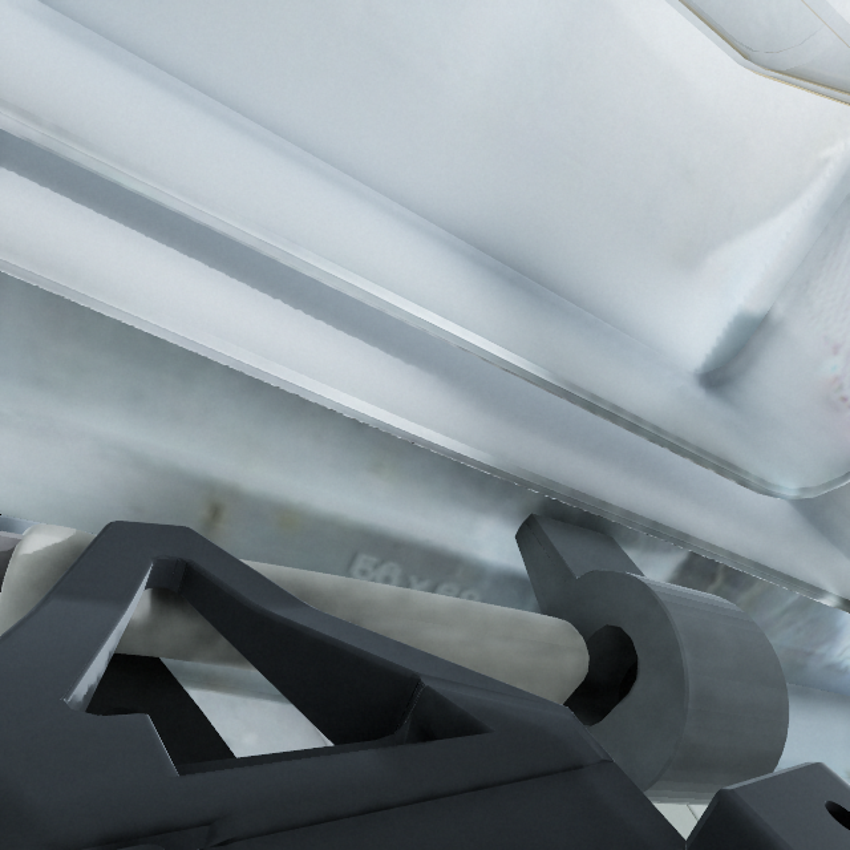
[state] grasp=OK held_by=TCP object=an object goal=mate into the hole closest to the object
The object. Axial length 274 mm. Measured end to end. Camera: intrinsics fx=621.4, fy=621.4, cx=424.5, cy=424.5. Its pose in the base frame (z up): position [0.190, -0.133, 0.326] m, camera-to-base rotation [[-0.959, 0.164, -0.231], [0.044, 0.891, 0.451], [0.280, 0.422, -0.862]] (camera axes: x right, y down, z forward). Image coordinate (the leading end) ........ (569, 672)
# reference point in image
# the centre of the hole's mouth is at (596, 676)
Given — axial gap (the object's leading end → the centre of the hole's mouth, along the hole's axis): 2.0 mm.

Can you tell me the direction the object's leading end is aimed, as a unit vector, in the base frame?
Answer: [-0.88, 0.48, 0.01]

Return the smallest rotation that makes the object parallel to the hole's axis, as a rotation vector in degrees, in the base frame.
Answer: [0, -1, 0]

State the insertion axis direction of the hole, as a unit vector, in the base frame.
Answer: [-0.88, 0.48, 0.00]

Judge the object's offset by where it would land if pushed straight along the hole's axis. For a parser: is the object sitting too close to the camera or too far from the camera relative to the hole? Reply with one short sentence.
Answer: It is too far from the camera.

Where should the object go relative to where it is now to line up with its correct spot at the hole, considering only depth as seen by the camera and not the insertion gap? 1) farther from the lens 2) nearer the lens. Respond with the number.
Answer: 2

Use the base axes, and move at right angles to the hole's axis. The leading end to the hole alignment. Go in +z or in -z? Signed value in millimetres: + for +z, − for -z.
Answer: 5.6

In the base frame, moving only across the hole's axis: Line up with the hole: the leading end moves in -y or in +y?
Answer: -y

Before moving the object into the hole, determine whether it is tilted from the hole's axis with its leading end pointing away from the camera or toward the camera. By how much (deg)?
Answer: toward, 1°

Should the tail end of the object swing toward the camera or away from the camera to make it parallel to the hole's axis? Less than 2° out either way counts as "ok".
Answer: ok

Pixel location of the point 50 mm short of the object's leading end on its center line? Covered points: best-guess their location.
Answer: (384, 642)

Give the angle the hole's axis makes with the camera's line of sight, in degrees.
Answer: 46°

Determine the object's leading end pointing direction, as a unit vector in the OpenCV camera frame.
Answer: [0.87, 0.29, 0.41]

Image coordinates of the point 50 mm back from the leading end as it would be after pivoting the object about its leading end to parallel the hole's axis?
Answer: (385, 643)

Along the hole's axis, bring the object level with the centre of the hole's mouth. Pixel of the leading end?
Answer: (575, 673)
